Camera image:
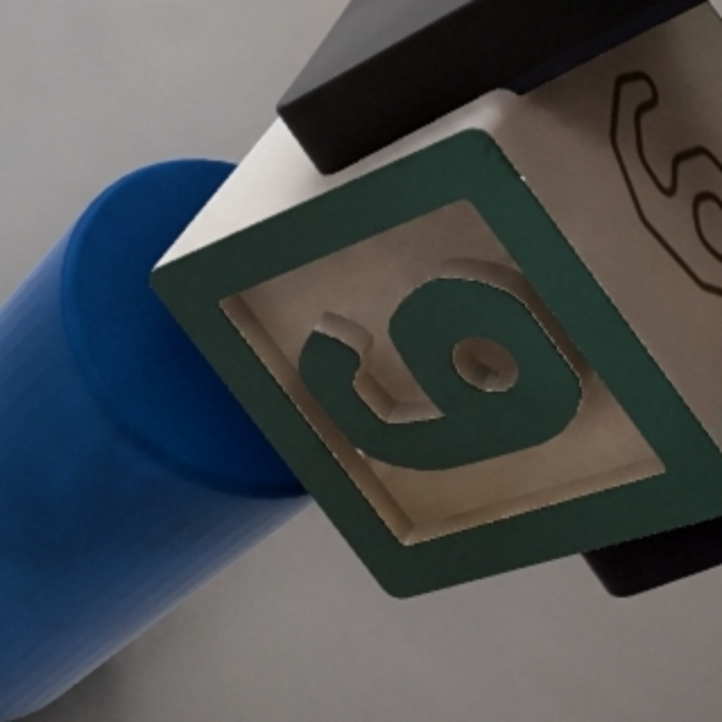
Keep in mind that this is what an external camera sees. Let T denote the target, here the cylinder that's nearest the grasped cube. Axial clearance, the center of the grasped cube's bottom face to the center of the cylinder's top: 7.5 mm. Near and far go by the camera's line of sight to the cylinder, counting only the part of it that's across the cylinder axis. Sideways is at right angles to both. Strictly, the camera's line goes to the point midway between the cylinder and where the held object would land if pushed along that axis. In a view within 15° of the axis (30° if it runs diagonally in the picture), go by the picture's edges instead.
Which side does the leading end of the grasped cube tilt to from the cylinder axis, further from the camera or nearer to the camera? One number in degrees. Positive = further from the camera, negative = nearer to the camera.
-9
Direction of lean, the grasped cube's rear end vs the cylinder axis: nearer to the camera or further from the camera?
Further
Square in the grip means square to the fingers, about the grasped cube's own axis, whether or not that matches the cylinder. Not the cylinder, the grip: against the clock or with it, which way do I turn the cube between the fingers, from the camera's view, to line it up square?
with
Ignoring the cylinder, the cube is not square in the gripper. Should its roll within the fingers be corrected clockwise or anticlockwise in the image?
Clockwise
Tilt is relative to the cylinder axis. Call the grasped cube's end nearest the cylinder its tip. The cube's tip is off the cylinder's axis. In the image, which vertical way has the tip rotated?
Up
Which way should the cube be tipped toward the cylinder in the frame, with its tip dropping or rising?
dropping
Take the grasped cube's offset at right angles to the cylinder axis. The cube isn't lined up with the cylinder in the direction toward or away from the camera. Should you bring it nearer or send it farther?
Nearer
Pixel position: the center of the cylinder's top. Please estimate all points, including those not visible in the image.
[240, 316]
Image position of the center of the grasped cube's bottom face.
[354, 315]
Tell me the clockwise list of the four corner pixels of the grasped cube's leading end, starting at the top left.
[320, 56], [536, 350], [391, 603], [141, 275]
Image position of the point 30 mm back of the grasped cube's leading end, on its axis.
[693, 185]
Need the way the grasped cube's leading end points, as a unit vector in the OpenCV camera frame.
[-0.63, 0.35, 0.70]
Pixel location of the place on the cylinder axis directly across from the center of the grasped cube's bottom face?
[286, 273]
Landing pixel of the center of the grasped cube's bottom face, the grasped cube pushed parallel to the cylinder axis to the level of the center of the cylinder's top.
[306, 356]
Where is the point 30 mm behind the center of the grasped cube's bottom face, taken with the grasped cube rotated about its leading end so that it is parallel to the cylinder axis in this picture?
[585, 116]
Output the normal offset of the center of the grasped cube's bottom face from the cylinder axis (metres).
0.0060 m
